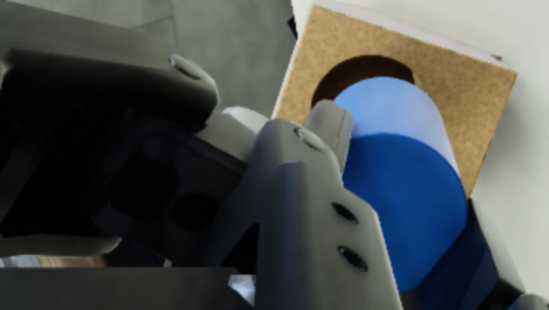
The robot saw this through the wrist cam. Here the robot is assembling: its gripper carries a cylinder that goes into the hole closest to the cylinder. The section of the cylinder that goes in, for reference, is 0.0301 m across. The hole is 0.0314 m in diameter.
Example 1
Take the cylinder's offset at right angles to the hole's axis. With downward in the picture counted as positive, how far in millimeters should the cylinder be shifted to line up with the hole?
-3 mm

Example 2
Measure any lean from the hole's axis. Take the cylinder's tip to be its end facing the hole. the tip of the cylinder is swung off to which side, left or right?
right

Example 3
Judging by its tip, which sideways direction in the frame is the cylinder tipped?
Right

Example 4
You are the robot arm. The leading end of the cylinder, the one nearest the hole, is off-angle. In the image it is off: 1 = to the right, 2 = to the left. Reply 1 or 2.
1

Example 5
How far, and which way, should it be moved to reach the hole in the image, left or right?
2 mm left
